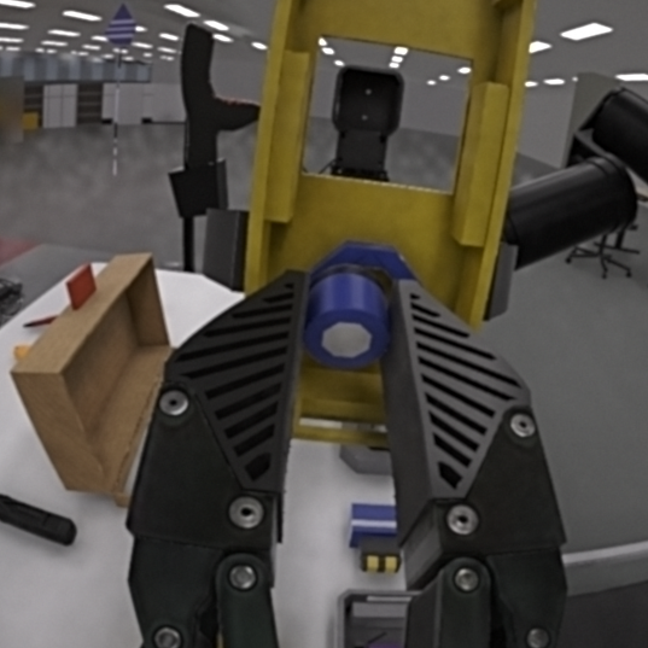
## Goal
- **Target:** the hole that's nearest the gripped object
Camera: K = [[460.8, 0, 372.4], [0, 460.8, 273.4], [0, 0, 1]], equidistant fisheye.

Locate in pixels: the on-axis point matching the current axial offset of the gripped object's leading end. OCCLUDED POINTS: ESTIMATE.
[365, 316]

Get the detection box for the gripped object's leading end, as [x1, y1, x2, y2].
[309, 262, 382, 318]

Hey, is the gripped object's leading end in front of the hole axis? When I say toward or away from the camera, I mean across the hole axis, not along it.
yes

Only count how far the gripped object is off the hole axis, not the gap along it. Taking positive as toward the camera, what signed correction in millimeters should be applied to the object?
-8.2 mm

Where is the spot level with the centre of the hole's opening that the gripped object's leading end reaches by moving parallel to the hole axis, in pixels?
[345, 281]

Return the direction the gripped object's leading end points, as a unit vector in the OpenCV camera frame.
[-0.05, -0.60, 0.80]

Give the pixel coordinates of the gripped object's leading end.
[345, 291]

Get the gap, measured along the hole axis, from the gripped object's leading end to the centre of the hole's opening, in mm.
10.3

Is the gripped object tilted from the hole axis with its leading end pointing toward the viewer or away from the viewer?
toward

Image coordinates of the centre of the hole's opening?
[363, 304]

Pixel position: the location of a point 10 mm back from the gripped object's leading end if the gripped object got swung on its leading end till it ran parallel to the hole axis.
[346, 304]
